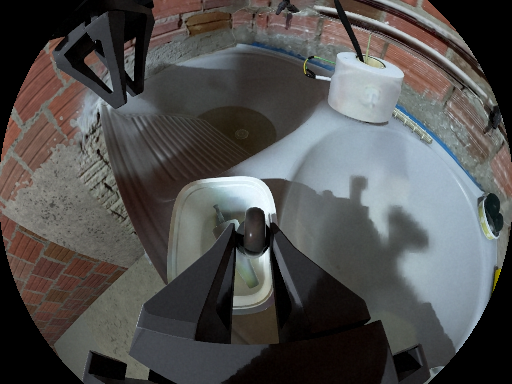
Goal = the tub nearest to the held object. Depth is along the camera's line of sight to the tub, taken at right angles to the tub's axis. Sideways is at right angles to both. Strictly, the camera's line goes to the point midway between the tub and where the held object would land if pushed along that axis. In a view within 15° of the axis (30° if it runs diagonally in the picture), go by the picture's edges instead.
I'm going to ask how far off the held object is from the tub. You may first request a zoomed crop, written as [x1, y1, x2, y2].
[100, 74, 410, 384]
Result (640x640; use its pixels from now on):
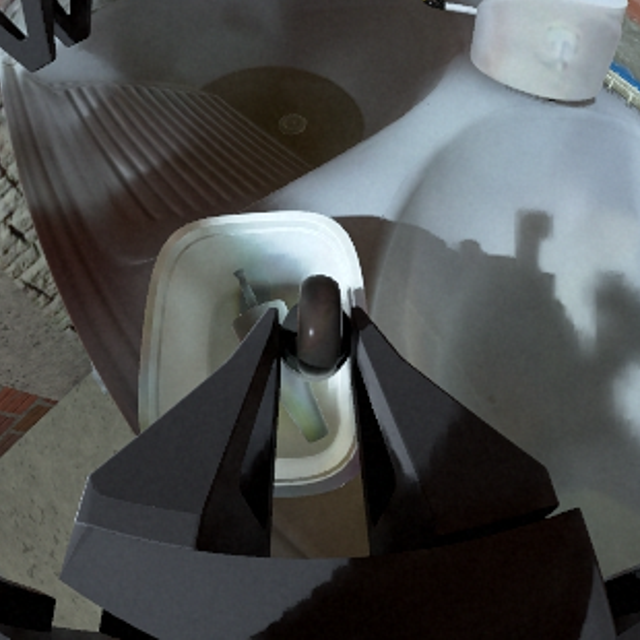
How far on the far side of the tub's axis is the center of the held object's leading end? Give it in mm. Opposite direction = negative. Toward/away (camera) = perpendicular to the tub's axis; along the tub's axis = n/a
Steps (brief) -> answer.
Bottom at (313, 349), tub at (248, 341)
Gap along the axis ≈ 3.7 mm
Pushed straight in, it lands at (313, 351)
Its miss has a component of 39.0 px closer to the camera
Scale that way ≈ 2.6 px/mm
Offset = 39.0 / 2.6 = 15.0 mm
Final answer: -15.0
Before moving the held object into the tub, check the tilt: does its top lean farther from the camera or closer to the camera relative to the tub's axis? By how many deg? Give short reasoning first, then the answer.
Bottom at (313, 349)
50 mm back along its center line: (320, 316)
If it were straight, that would be at (304, 301)
The difference has a component of 20.3 px closer to the camera
At about 4.18 px/mm, that's 20.3 / 4.18 = 4.9 mm
Its top leans asin(4.9 / 50) = 6° that way, so its bottom points farther from the camera
Final answer: 6° closer
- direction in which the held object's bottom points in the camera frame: [-0.05, 0.43, 0.90]
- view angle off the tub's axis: 18°
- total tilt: 6°
